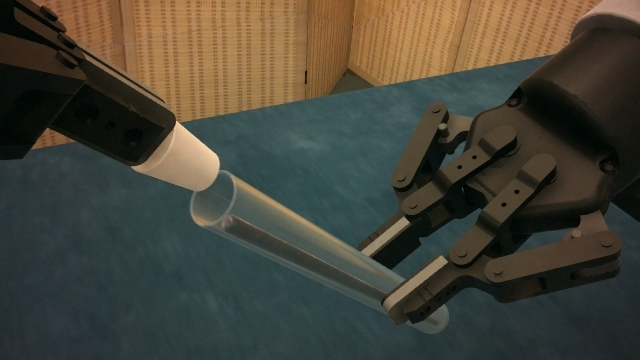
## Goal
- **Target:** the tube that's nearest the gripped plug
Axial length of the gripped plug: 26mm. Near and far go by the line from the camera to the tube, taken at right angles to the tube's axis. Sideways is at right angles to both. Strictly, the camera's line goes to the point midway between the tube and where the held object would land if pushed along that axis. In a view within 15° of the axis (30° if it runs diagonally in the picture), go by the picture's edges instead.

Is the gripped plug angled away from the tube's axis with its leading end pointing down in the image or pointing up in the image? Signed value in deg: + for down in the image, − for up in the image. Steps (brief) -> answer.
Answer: Leading end at [204, 172]
20 mm back along its center line: [163, 148]
If it were straight, that would be at [163, 148]
The difference has a component of 0.8 px down in the image
At about 3.05 px/mm, that's 0.8 / 3.05 = 0.3 mm
Its tail end leans asin(0.3 / 20) = 1° that way, so its leading end points up in the image
Answer: -1

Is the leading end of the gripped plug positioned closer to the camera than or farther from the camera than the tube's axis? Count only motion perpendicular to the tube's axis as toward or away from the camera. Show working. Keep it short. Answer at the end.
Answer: Leading end at [204, 172], tube at [212, 197]
Gap along the axis ≈ 1.7 mm
Pushed straight in, it lands at [207, 174]
Its miss has a component of 16.0 px farther from the camera
Scale that way ≈ 1.89 px/mm
Offset = 16.0 / 1.89 = 8.5 mm
Answer: Farther

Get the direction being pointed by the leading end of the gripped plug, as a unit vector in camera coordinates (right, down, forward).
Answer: [0.53, 0.37, 0.76]

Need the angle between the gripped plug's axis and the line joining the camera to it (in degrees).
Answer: 50°

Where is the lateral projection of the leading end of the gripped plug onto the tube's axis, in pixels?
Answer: [208, 195]
